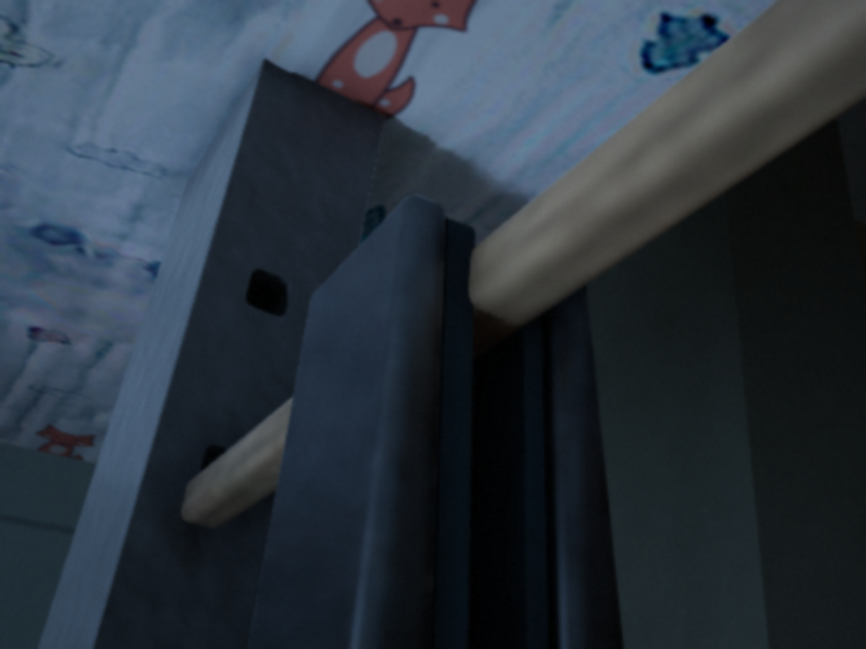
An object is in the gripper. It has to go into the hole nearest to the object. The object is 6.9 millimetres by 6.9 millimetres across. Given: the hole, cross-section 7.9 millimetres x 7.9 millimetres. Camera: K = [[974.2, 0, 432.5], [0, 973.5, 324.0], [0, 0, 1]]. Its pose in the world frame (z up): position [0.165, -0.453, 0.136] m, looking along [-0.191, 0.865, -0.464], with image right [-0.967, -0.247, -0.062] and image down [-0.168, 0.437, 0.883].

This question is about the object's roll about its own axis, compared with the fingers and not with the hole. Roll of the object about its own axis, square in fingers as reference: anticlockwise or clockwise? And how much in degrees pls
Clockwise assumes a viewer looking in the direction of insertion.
clockwise, 3°

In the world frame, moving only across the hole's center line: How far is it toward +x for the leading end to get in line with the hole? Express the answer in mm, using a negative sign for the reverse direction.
-3.1

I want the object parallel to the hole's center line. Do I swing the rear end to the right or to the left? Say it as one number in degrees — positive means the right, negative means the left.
0

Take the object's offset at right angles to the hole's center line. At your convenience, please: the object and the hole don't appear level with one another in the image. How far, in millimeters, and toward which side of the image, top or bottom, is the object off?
Toward the bottom, 6.7 mm

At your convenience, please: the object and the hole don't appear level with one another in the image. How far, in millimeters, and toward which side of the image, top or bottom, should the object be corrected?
Toward the top, 6.7 mm

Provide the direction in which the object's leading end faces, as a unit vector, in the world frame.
[0.27, 0.96, 0.00]

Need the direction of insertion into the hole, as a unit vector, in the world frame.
[0.28, 0.96, 0.00]
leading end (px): (201, 507)
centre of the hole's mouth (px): (224, 471)
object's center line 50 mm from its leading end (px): (333, 408)
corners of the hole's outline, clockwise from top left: (207, 442), (252, 456), (241, 501), (195, 487)
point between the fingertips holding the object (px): (441, 282)
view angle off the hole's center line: 24°
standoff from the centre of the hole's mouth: 1.5 mm
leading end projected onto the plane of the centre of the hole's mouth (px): (198, 509)
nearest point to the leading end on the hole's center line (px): (227, 469)
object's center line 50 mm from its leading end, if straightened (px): (336, 410)
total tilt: 0°
